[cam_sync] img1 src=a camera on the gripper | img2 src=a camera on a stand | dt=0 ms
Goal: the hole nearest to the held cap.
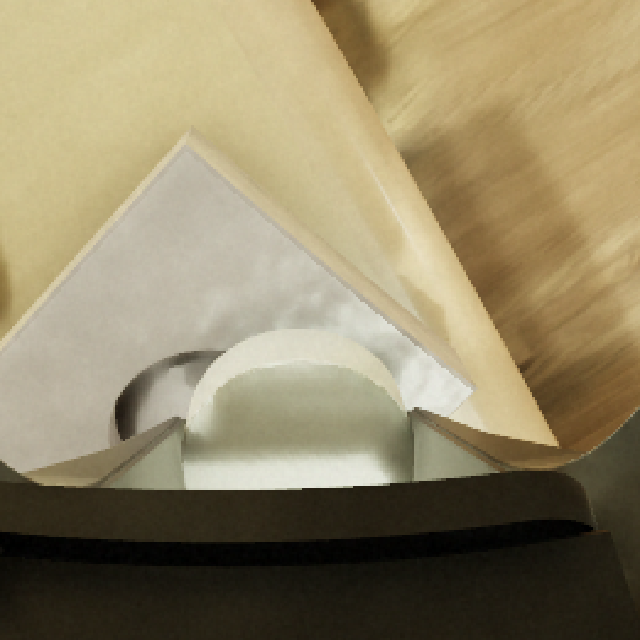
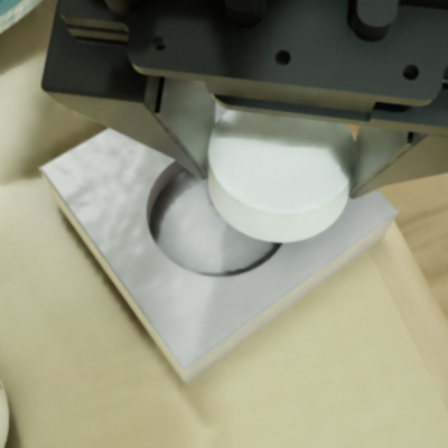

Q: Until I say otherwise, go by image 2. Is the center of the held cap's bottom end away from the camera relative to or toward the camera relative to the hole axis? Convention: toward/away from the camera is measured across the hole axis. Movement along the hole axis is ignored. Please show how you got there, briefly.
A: Image 2: leading end at (278, 181), hole at (219, 208)
Image 1: leading end at (296, 427), hole at (214, 443)
Let g be the gap along the axis, d the offset away from image 2's camera, and s the offset to the right in image 2
s ≈ 18.0 mm
In image 2 it looks 8.8 mm out along the axis: 0.46 g + 0.89 d - 0.09 s = 8.8
In image 1 it looks -4.3 mm out along the axis: 0.54 g - 0.83 d - 0.14 s = -4.3
Solving: g = 8.2 mm, d = 7.5 mm
Answer: Away
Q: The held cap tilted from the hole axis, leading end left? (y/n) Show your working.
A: Leading end at (278, 181)
10 mm back along its center line: (280, 162)
If it were straight, that would be at (281, 165)
The difference has a component of 1.0 px left
At about 3.32 px/mm, that's 1.0 / 3.32 = 0.3 mm
Its rear end leans asin(0.3 / 10) = 2° that way, so its leading end points right
Answer: No
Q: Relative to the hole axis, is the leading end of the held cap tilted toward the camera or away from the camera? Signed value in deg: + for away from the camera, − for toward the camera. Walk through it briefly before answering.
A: If it were straight, the held cap would be seen about 30° from end-on
It's seen about 35° from end-on
Its rear end leans 35 - 30 = 5° away from the camera, so its leading end points toward the camera
Answer: -5
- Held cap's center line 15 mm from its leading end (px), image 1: (299, 462)
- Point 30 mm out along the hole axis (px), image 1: (209, 526)
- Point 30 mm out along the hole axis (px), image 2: (219, 159)
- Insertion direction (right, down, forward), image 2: [-0.04, 0.47, 0.88]
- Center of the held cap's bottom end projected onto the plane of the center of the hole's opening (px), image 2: (276, 194)
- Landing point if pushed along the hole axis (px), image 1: (294, 407)
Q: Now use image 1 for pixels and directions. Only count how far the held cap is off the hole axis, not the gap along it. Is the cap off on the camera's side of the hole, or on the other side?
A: the camera's side
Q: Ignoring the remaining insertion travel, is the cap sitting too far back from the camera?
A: No.
